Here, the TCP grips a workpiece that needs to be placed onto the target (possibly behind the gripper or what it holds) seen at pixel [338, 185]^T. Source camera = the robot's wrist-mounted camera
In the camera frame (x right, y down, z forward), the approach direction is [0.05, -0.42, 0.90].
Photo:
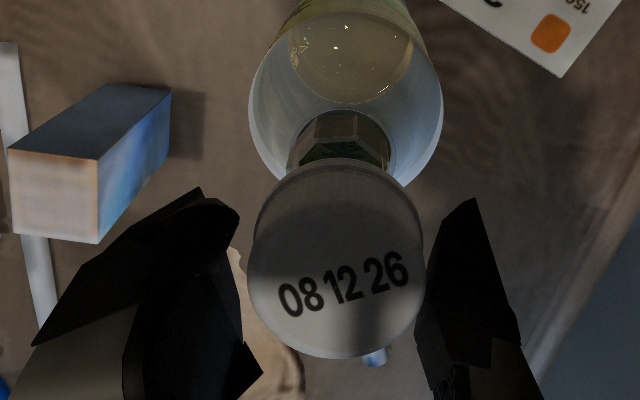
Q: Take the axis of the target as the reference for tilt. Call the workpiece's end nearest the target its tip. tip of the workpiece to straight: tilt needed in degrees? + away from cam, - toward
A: -3°

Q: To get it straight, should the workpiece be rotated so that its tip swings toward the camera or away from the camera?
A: Toward the camera

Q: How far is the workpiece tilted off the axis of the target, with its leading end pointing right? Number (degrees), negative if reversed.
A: 0

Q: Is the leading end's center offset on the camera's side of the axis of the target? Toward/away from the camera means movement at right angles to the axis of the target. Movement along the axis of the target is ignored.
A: Yes
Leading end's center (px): [338, 233]
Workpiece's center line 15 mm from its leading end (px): [336, 269]
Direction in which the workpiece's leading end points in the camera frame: [0.05, -0.37, 0.93]

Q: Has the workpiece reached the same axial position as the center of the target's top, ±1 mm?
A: No
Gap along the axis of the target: 31 mm
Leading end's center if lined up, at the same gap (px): [334, 247]
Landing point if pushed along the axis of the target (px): [342, 174]
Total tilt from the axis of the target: 3°
